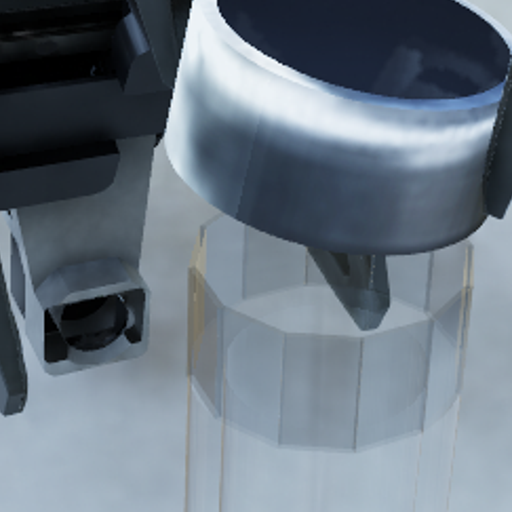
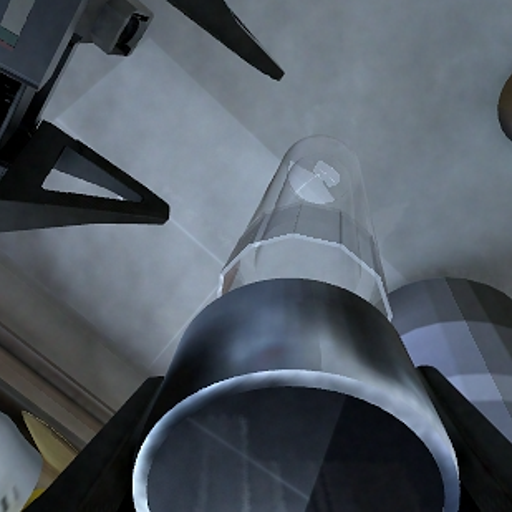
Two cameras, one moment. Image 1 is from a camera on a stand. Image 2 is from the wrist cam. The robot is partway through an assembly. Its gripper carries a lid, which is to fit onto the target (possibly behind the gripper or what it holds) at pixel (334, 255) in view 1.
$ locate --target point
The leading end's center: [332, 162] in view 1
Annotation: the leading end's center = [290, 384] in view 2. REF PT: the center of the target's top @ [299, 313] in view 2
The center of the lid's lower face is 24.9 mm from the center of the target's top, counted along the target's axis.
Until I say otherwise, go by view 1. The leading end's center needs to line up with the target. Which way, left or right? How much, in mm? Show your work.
Leading end at [332, 162], target at [334, 255]
Gap along the axis ≈ 24.9 mm
Pushed straight on, it lands at [325, 266]
Its miss has a component of 8.1 px left
Scale that way ≈ 4.84 px/mm
Offset = 8.1 / 4.84 = 1.7 mm
Answer: 1.7 mm right
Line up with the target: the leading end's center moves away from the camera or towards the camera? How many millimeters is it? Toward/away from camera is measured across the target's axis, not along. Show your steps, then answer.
View 1: leading end at [332, 162], target at [334, 255]
View 2: leading end at [290, 384], target at [299, 313]
Let g be the gap along the axis, d the offset away from view 1's camera, and s the offset to the right in view 1
s ≈ -1.7 mm
In view 1 it looks 18.6 mm out along the axis: 0.83 g + 0.55 d = 18.6
In view 2 it looks 19.1 mm out along the axis: 0.63 g - 0.68 d - 0.37 s = 19.1
Solving: g = 25.0 mm, d = -4.0 mm
Answer: 4.0 mm away
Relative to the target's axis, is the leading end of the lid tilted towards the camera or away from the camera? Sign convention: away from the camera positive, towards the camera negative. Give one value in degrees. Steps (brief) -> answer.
If it were straight, the lid would be seen about 60° from end-on
It's seen about 61° from end-on
Its rear end leans 61 - 60 = 1° away from the camera, so its leading end points towards the camera
Answer: -1
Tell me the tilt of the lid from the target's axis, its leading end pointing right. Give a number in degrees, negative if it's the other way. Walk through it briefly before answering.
Leading end at [332, 162]
30 mm back along its center line: [366, 29]
If it were straight, that would be at [340, 27]
The difference has a component of 25.8 px right
At about 5.21 px/mm, that's 25.8 / 5.21 = 5.0 mm
Its rear end leans asin(5.0 / 30) = 10° that way, so its leading end points left
Answer: -10
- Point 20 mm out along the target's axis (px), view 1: [339, 173]
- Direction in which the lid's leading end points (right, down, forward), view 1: [-0.27, 0.88, 0.38]
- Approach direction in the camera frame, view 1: [-0.11, 0.89, 0.43]
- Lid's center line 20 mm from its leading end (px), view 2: [292, 453]
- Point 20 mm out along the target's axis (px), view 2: [292, 358]
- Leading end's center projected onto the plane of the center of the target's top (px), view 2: [299, 323]
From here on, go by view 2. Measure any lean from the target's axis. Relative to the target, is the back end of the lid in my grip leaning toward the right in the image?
Yes
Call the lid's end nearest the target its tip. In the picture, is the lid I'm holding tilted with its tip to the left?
Yes
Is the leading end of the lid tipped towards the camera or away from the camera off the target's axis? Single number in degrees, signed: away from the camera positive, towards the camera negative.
+6
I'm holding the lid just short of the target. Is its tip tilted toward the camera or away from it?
Away from the camera.
